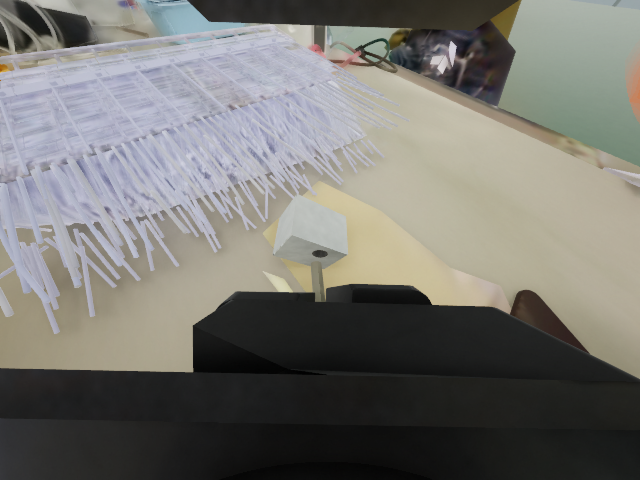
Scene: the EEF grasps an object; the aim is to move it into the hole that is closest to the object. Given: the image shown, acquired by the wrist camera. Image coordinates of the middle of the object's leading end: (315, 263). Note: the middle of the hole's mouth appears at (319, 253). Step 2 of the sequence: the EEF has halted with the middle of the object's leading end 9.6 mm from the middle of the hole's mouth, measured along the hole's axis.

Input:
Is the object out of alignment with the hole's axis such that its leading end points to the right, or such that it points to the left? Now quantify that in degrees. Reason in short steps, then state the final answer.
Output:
Leading end at (315, 263)
20 mm back along its center line: (318, 290)
If it were straight, that would be at (314, 290)
The difference has a component of 3.6 px to the right
At about 1.48 px/mm, that's 3.6 / 1.48 = 2.4 mm
Its tail end leans asin(2.4 / 20) = 7° that way, so its leading end points to the left
So: left, 7°

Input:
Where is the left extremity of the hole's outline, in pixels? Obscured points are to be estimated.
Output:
(313, 253)

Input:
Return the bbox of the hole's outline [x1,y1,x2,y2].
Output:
[313, 250, 326, 257]

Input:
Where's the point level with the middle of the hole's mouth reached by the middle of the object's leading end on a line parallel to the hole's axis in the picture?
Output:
(316, 252)
